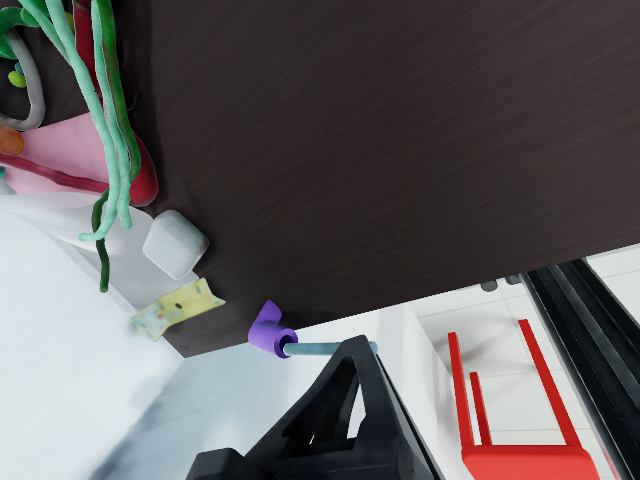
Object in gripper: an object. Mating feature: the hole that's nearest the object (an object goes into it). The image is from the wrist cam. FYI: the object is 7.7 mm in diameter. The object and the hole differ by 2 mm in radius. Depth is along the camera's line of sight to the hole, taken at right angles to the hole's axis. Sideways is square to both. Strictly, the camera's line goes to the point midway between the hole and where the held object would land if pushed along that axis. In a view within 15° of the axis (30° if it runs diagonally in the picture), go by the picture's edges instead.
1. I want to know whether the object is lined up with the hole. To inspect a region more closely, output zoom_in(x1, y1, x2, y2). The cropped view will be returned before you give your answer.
zoom_in(230, 300, 330, 400)
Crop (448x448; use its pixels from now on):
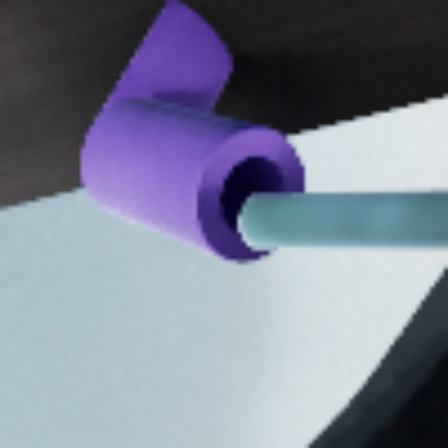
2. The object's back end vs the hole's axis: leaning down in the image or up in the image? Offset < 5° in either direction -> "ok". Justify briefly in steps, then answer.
Leading end at (258, 220)
30 mm back along its center line: (406, 220)
If it were straight, that would be at (380, 264)
The difference has a component of 50.1 px up in the image
At about 7.98 px/mm, that's 50.1 / 7.98 = 6.3 mm
Its back end leans asin(6.3 / 30) = 12° that way, so its leading end points down in the image
=> Up
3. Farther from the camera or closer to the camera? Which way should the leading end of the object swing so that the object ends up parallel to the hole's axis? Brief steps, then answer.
Leading end at (258, 220)
30 mm back along its center line: (406, 220)
If it were straight, that would be at (380, 264)
The difference has a component of 16.3 px farther from the camera
At about 5.74 px/mm, that's 16.3 / 5.74 = 2.8 mm
Its back end leans asin(2.8 / 30) = 5° that way, so its leading end points closer to the camera
=> Farther
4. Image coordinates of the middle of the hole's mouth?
(253, 195)
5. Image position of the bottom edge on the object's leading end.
(253, 247)
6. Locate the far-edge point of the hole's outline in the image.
(282, 205)
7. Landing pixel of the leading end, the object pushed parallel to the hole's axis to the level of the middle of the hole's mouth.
(241, 214)
